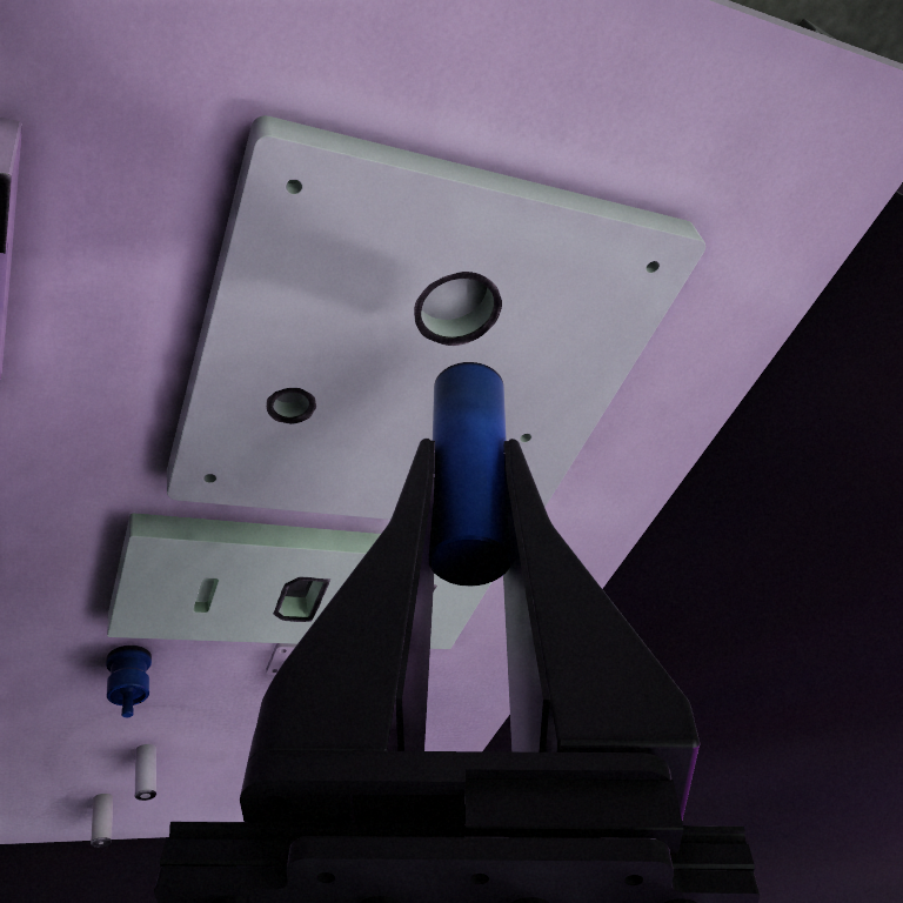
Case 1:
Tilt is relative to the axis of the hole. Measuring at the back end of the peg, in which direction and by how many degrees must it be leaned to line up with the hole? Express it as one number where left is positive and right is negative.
-12°
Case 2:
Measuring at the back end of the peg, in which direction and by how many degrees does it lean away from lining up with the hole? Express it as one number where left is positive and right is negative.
+12°
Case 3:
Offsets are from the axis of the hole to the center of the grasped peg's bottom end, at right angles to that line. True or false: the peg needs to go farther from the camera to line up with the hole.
False
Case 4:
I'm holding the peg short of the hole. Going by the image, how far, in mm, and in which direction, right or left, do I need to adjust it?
3.3 mm, right
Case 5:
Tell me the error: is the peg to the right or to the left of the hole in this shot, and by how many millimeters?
To the left, 3.3 millimeters
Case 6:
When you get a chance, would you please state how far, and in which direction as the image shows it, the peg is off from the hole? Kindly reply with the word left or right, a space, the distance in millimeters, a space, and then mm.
left 3.3 mm
